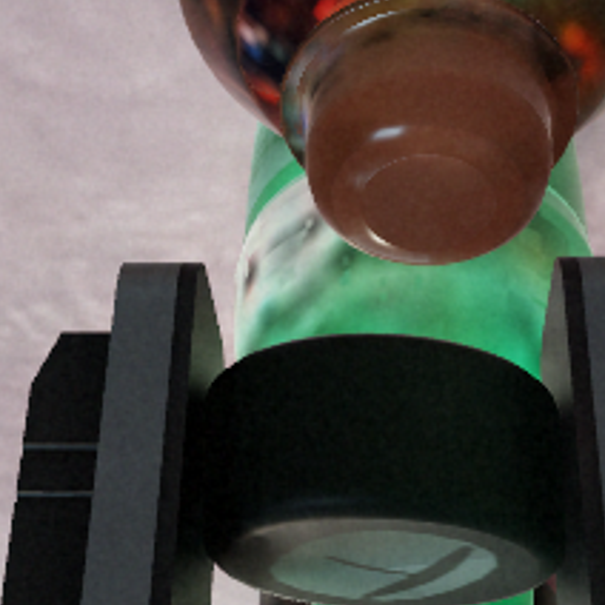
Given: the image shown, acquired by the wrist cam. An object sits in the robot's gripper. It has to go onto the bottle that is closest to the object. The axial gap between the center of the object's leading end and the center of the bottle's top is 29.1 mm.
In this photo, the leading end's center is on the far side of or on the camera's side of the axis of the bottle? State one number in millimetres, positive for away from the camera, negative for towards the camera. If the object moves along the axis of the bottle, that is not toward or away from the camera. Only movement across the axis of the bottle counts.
-4.5
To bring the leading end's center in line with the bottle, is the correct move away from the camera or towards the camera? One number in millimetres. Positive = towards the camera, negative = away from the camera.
-4.5
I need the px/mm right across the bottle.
9.7
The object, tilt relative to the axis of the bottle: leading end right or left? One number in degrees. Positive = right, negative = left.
-1
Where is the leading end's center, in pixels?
(381, 396)
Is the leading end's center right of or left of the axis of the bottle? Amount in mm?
Left, 4.4 mm
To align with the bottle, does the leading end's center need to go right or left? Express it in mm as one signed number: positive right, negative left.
4.4
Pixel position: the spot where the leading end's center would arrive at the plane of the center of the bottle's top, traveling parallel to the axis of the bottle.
(385, 171)
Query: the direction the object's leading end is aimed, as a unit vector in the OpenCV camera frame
[0.00, -0.90, 0.44]
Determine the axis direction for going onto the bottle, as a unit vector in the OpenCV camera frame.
[0.01, -0.74, 0.67]
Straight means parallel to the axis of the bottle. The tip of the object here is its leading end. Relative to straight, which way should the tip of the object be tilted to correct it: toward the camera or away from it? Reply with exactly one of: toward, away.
away
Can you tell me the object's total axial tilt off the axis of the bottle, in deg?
16°
